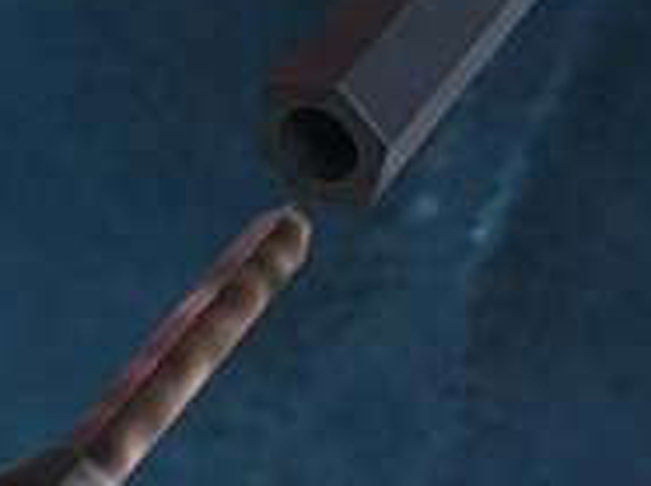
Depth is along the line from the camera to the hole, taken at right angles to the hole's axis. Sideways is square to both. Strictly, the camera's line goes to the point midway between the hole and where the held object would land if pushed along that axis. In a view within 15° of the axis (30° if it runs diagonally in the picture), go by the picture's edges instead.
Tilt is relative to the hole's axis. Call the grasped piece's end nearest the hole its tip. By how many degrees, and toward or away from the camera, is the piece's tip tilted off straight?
6.0 degrees, away from the camera.

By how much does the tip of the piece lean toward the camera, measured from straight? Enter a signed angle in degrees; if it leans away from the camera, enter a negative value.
-6.0°

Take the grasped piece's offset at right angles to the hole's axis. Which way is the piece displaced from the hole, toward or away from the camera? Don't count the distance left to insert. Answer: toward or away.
toward

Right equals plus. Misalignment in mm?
2 mm
